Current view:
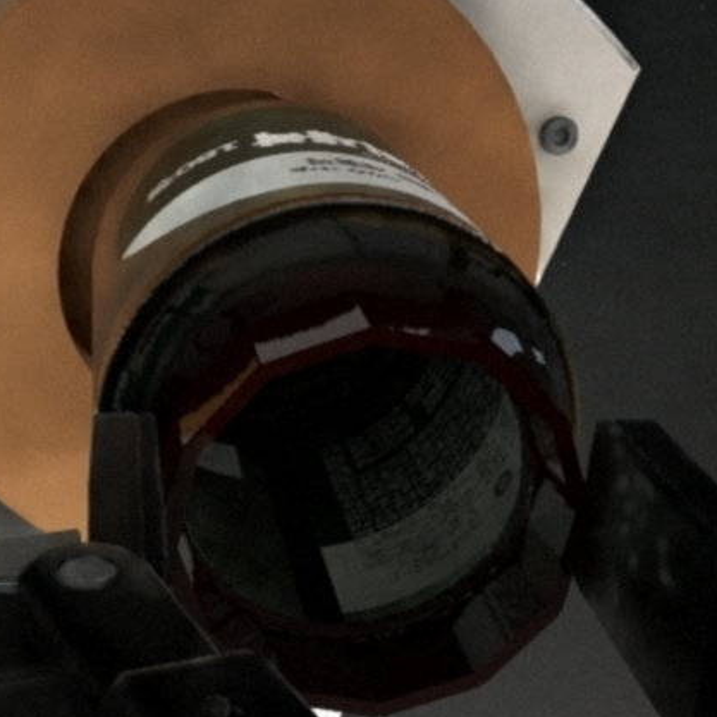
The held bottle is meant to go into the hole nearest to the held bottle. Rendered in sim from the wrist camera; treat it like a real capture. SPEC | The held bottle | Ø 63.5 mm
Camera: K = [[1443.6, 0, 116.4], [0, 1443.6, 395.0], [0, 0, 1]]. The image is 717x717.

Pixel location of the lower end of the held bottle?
[262, 267]
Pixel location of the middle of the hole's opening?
[231, 267]
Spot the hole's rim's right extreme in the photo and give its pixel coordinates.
[397, 260]
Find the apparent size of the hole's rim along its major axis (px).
353 px
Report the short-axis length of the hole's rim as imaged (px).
328 px
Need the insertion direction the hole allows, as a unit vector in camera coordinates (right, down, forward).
[-0.19, -0.30, 0.94]
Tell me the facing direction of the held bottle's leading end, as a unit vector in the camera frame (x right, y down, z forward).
[-0.02, -0.35, 0.94]
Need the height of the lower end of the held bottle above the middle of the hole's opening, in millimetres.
10 mm
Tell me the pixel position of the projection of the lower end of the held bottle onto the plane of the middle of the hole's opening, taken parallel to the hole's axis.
[248, 256]
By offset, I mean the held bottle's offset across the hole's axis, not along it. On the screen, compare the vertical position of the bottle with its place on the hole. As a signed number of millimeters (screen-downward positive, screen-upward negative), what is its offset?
-2 mm
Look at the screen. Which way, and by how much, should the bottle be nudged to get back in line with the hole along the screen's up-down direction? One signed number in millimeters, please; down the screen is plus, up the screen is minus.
+2 mm
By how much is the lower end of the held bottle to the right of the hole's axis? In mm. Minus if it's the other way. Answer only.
3
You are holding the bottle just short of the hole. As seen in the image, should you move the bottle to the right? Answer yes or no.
No
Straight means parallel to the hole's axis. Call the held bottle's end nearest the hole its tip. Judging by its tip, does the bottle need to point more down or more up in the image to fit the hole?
down
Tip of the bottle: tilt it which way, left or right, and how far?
10° to the left
